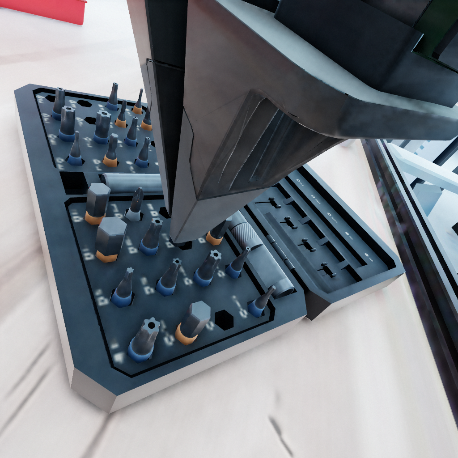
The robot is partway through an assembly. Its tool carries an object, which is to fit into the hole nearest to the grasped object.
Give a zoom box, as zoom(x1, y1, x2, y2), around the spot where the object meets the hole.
zoom(130, 190, 230, 290)
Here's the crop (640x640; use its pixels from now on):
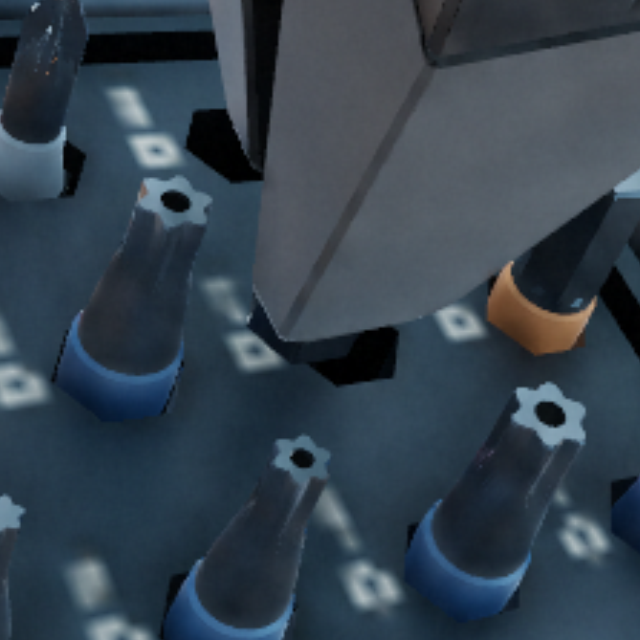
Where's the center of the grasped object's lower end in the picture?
(297, 324)
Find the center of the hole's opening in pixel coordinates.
(344, 340)
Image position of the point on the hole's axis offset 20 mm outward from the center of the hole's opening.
(447, 113)
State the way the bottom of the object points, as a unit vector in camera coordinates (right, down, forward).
[-0.43, 0.60, 0.67]
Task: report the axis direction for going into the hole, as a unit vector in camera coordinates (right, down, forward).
[-0.39, 0.68, 0.62]
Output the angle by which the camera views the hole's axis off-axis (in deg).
45.4°
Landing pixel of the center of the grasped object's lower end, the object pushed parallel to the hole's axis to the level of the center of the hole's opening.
(284, 354)
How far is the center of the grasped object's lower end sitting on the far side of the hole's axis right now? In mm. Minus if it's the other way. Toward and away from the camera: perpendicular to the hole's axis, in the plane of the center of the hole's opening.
-3.1
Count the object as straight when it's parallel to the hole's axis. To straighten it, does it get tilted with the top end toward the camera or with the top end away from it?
Top away
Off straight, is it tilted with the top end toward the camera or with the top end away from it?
Top toward
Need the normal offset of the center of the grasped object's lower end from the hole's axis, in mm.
4.4 mm
